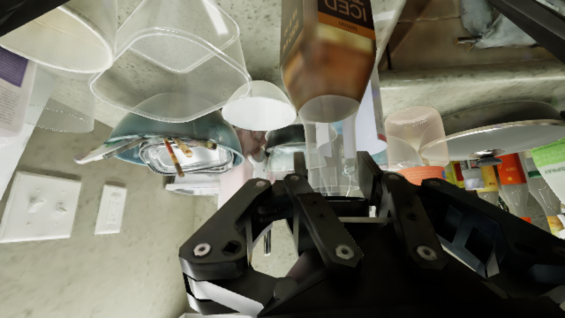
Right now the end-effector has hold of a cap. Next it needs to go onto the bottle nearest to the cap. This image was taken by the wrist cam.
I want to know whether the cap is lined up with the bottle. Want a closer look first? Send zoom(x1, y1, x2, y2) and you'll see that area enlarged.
zoom(280, 150, 400, 270)
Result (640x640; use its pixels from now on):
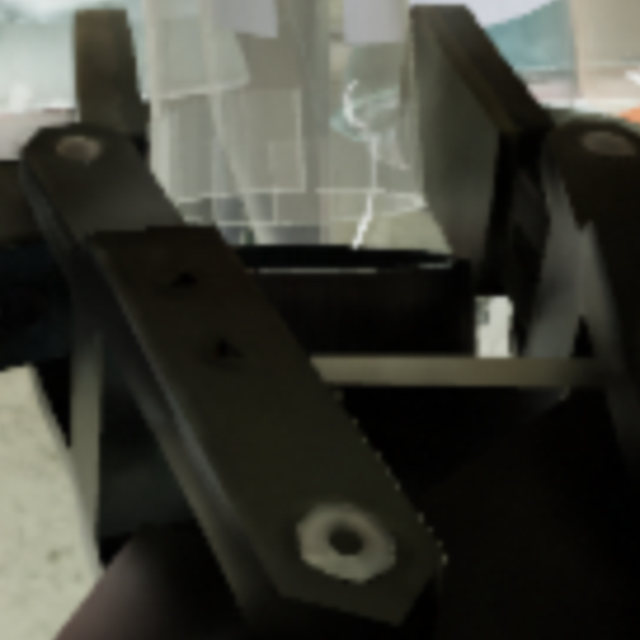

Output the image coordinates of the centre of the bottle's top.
(287, 208)

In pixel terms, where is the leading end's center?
(294, 254)

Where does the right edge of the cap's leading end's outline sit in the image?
(474, 256)

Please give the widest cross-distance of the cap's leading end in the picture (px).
347 px

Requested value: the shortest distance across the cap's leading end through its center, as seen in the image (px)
29 px

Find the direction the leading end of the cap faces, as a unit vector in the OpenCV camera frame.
[-0.01, -1.00, 0.08]

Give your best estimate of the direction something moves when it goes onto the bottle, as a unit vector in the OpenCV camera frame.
[-0.01, -0.97, 0.26]

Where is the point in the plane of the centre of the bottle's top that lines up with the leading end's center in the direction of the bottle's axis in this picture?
(290, 194)

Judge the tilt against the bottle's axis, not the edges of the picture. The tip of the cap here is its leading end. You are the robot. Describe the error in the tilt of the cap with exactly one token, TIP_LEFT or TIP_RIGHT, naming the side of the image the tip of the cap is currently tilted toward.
TIP_RIGHT

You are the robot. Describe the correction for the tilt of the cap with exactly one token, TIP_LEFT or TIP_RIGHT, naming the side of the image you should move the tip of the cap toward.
TIP_LEFT

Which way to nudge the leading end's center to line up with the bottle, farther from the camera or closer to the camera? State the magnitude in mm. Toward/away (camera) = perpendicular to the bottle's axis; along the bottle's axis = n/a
Can't tell exactly from this view: probably between 10.0 mm farther and 30.0 mm farther. I'd look again from closer, or from another side.

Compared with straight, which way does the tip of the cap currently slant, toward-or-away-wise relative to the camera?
Toward the camera

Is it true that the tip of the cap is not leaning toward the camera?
No
